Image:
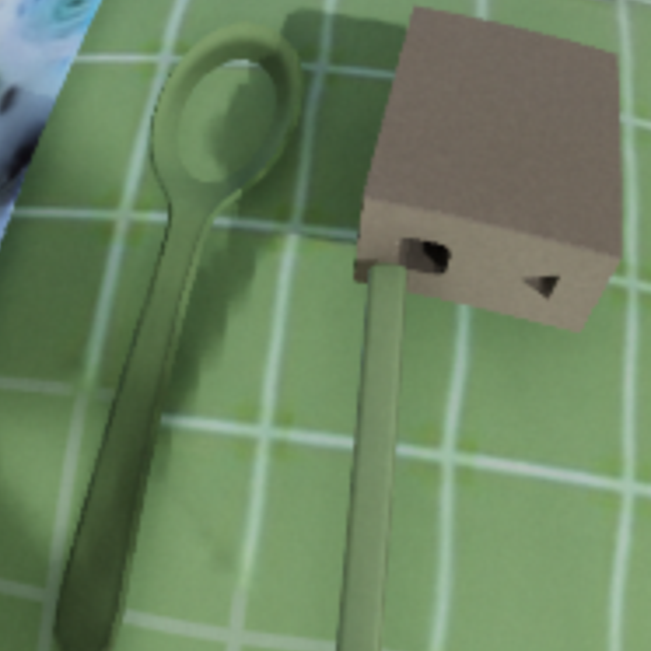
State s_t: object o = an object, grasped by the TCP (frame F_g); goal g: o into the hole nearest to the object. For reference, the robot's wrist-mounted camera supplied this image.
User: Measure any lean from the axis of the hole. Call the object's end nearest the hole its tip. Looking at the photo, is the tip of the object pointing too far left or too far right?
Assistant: It's pointing too far left.
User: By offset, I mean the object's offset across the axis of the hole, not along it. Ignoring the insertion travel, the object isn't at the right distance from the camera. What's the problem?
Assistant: It's too far from the camera.
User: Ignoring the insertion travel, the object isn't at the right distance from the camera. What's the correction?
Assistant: Bring it closer to the camera.
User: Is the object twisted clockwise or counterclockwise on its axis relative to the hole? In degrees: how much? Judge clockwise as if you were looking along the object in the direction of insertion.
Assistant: Can't tell exactly from this view: probably between 17.0° clockwise and 16.0° counterclockwise. A closer look or another angle would help.
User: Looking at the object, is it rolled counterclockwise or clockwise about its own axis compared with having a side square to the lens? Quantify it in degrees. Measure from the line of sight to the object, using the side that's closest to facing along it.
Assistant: Hard to tell from this view: probably between 7.0° clockwise and 27.0° counterclockwise. A closer look or another angle would help.
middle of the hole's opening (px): (422, 256)
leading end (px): (388, 272)
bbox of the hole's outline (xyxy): [394, 237, 450, 274]
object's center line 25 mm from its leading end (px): (380, 388)
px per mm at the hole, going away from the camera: 3.7
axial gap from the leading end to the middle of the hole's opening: 2 mm
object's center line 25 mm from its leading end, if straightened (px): (362, 391)
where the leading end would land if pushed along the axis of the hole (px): (390, 265)
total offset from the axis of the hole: 7 mm
